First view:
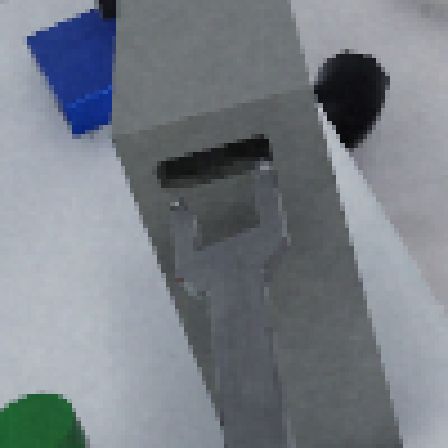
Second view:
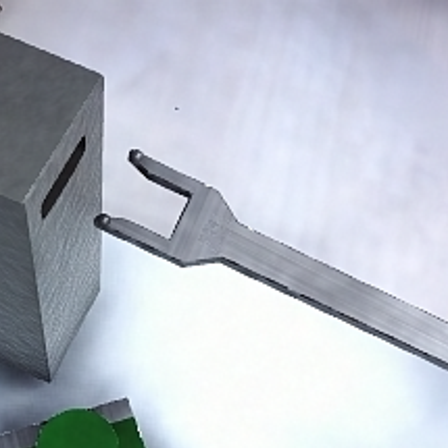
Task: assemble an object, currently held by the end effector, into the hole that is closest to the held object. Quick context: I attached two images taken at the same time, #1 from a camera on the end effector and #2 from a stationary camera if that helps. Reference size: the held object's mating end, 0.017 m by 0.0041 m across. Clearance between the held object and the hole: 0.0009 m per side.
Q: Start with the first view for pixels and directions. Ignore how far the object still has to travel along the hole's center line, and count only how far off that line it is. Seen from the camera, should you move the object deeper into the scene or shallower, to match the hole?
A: Deeper

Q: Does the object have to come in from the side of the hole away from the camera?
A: No

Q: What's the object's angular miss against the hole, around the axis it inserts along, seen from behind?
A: 9 degrees counterclockwise

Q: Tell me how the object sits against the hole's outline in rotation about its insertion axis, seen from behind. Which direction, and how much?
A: Counterclockwise, 9 degrees

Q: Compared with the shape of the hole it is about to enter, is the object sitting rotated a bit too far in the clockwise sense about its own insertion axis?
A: No

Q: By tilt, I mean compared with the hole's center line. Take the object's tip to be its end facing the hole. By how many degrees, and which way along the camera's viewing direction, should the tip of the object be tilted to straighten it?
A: 5° away from the camera
